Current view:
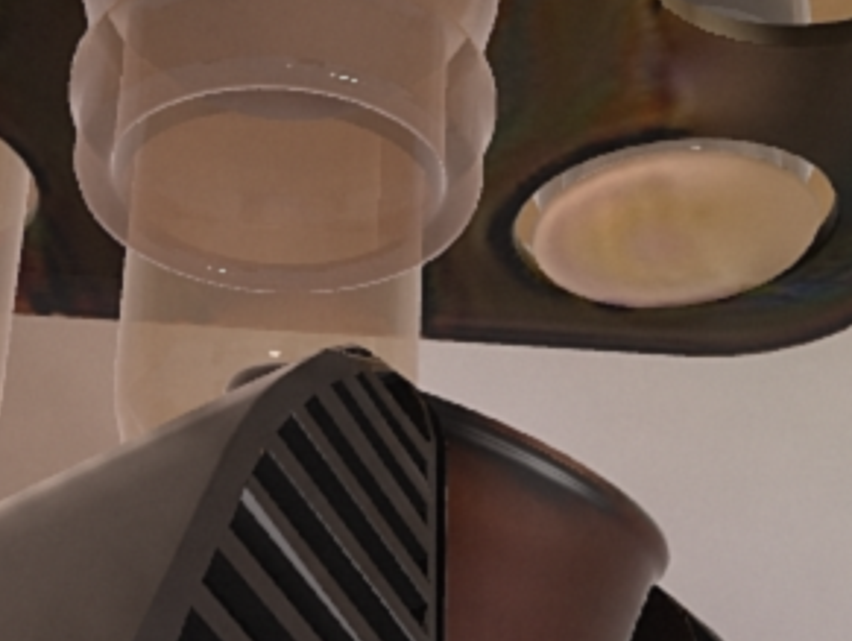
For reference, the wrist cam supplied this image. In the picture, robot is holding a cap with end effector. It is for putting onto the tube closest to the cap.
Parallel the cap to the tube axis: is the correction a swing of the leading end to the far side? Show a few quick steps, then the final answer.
If it were straight, the cap would be seen about 68° from end-on
It's seen about 75° from end-on
Its rear end leans 75 - 68 = 7° to the far side, so its leading end points to the near side
So: Yes
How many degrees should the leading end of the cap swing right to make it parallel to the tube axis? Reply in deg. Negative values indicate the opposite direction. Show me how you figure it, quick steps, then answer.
Leading end at (443, 474)
10 mm back along its center line: (385, 612)
If it were straight, that would be at (441, 620)
The difference has a component of 55.0 px left
At about 15.65 px/mm, that's 55.0 / 15.65 = 3.5 mm
Its rear end leans asin(3.5 / 10) = 20° that way, so its leading end points right
So: -20
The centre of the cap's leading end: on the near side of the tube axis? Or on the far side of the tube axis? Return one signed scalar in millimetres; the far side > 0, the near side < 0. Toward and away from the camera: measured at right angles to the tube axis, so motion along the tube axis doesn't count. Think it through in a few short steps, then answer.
Leading end at (443, 474), tube at (277, 200)
Gap along the axis ≈ 15.1 mm
Pushed straight on, it lands at (447, 271)
Its miss has a component of 66.9 px to the far side
Scale that way ≈ 7.94 px/mm
Offset = 66.9 / 7.94 = 8.4 mm
So: 8.4
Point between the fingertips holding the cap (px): (399, 511)
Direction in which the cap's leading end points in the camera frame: [0.40, -0.90, 0.17]
